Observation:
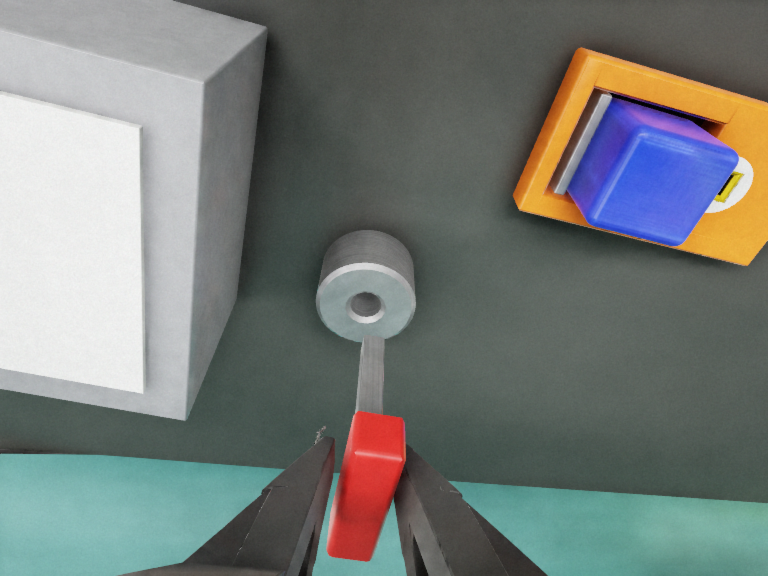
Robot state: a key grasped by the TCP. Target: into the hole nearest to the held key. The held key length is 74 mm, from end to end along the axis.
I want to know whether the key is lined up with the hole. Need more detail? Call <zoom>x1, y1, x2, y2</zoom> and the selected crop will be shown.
<zoom>290, 220, 470, 400</zoom>
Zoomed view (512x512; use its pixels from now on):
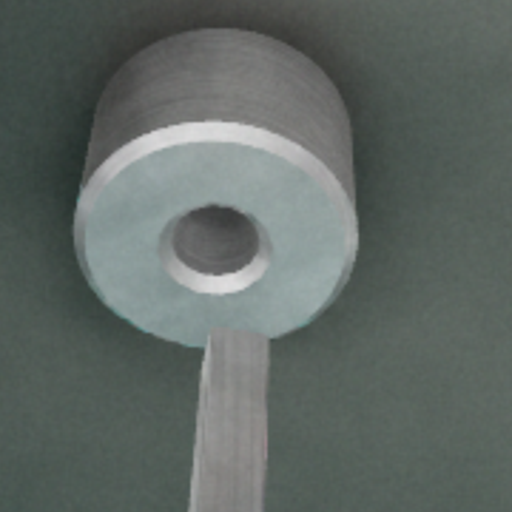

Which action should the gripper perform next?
Tilt the key's rear end 4 degrees away from the camera, pivoting on its leading end. Shift the key 3.8 mm left and 5.5 mm away from the camera. Then guide it straight in.

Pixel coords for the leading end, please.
[235, 350]

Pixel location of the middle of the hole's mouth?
[214, 249]

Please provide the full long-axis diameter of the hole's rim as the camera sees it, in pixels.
107

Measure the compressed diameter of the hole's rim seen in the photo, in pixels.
84

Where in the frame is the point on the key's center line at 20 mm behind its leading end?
[229, 449]

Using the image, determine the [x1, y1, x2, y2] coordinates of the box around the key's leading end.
[201, 322, 270, 378]

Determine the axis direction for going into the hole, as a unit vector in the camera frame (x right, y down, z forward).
[0.01, -0.58, 0.82]

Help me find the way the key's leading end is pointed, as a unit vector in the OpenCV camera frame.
[0.02, -0.52, 0.85]

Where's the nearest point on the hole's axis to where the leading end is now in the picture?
[206, 378]

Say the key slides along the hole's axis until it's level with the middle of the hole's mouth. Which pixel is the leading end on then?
[241, 222]
